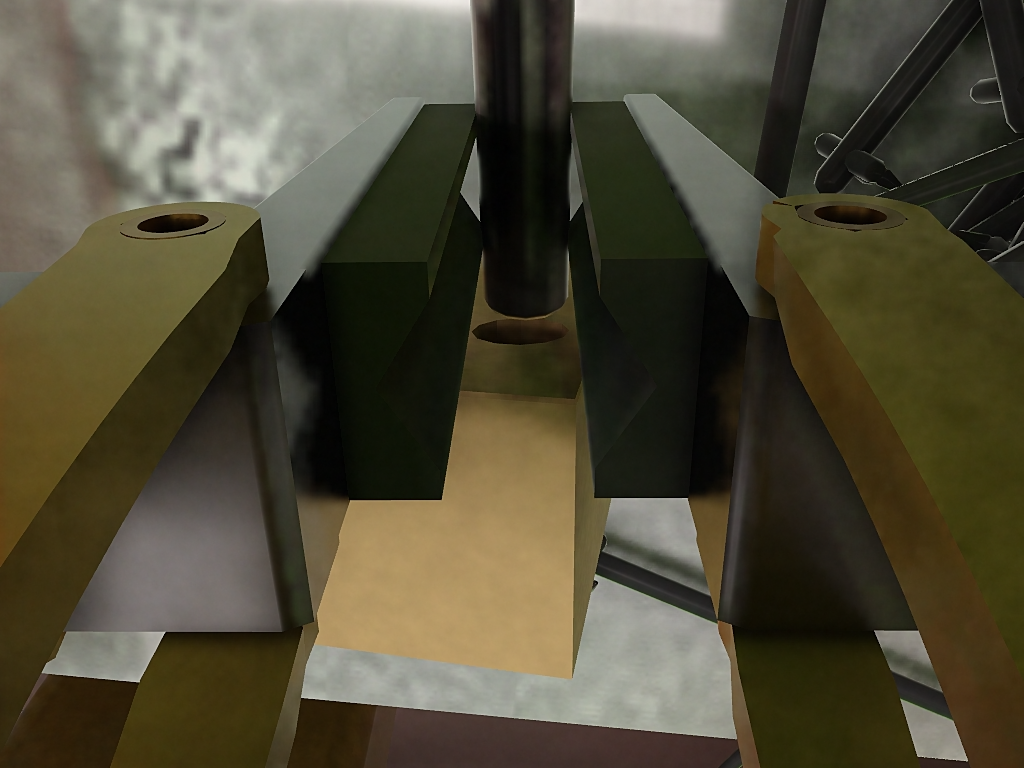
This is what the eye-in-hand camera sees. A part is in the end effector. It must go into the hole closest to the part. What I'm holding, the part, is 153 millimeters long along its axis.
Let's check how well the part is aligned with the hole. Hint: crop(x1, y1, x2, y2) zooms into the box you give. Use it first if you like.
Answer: crop(340, 10, 730, 400)
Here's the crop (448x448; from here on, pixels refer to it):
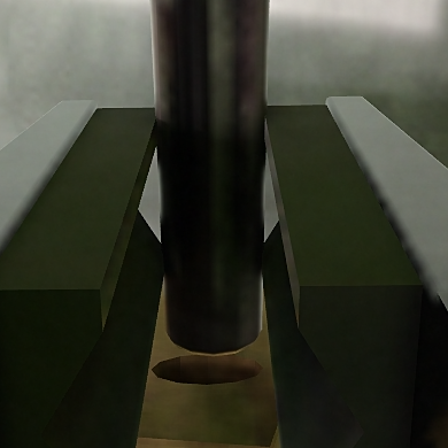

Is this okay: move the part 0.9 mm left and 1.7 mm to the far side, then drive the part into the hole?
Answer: No. That move goes the wrong way. Tilt the part's rear end 14.8 deg to the far side, pivoting on its leading end. Shift the part 0.9 mm left and 1.7 mm to the near side. Then guide it straight in.

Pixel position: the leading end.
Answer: [213, 339]

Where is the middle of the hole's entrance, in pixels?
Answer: [207, 368]

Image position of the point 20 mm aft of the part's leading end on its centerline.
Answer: [212, 199]

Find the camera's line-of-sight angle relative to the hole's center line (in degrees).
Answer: 69.5

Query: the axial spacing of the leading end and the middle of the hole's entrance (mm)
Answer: 3.5

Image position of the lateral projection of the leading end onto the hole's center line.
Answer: [206, 343]

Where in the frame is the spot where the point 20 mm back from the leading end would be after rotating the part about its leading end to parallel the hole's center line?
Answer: [212, 186]

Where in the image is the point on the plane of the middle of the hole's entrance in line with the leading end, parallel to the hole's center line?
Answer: [213, 364]
